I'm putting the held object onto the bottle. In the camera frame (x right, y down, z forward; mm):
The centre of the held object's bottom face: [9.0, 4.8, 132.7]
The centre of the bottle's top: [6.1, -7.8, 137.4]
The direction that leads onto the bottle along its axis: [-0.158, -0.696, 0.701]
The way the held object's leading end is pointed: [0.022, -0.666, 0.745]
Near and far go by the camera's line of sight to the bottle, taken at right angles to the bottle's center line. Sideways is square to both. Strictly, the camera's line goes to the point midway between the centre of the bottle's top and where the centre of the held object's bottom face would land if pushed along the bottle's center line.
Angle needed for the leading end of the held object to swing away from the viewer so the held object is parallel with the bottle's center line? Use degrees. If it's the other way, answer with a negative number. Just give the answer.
-5.4
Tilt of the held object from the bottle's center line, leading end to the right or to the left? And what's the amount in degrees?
right, 9.3 degrees
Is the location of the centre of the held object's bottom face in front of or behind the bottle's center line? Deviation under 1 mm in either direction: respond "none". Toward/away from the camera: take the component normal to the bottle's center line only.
behind
